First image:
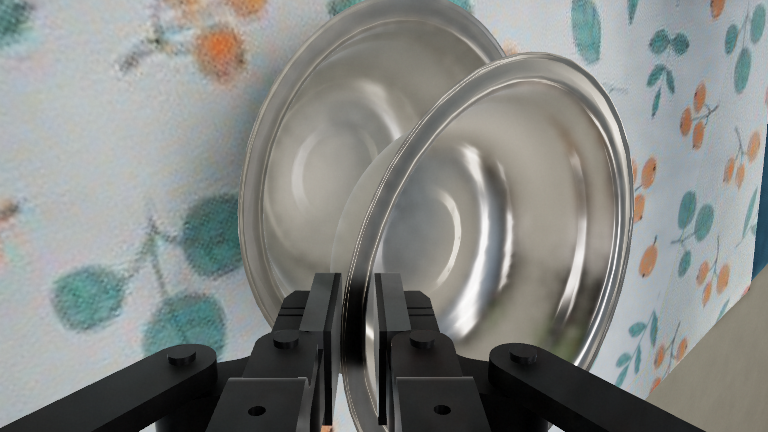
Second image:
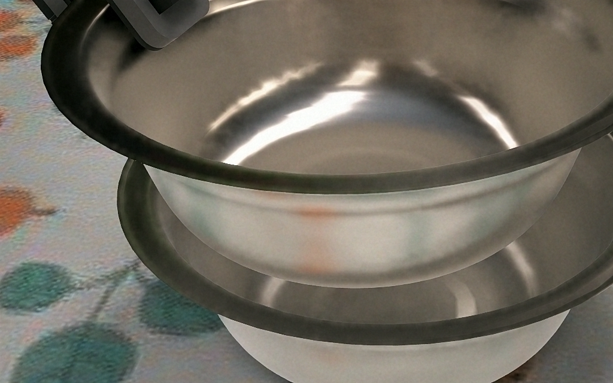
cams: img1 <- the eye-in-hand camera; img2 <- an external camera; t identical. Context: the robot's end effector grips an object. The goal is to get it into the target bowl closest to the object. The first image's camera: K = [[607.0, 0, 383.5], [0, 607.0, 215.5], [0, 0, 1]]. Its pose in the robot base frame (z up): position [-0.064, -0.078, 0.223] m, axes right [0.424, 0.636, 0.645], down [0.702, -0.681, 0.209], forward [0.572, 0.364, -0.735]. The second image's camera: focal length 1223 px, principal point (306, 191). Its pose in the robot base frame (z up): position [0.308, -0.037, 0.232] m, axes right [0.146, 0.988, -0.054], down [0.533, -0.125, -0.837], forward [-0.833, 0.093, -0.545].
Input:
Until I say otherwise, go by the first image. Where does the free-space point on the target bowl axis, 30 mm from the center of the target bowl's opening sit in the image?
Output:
(476, 211)
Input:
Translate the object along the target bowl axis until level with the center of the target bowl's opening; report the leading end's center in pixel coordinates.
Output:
(411, 242)
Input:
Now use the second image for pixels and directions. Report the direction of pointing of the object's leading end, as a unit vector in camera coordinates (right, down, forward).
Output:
[0.05, 0.84, 0.55]
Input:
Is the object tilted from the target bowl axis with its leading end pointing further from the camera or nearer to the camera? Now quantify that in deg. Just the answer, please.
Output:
0 degrees
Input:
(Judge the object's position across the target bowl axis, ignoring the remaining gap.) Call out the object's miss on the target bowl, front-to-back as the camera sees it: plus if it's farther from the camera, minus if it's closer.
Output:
-16.7 mm
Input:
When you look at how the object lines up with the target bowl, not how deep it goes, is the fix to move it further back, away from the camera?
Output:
Yes
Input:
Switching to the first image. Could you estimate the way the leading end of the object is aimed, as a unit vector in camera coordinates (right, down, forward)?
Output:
[-0.65, -0.21, 0.73]
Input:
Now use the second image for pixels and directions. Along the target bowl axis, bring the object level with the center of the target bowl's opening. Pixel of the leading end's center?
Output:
(361, 207)
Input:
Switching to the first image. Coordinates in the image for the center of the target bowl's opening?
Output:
(411, 194)
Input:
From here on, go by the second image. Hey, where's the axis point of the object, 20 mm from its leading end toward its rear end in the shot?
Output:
(358, 122)
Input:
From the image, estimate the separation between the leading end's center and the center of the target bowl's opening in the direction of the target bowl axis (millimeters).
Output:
3.0
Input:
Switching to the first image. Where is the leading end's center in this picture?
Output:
(417, 244)
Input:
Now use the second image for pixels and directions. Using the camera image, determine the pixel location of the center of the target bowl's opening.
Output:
(389, 169)
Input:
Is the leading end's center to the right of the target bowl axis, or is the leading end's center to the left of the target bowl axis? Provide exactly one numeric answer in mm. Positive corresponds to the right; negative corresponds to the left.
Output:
-7.0
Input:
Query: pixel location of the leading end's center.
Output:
(361, 196)
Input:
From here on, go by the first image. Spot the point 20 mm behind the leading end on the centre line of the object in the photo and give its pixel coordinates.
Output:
(458, 259)
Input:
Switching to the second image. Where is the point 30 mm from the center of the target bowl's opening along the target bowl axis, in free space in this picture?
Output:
(387, 60)
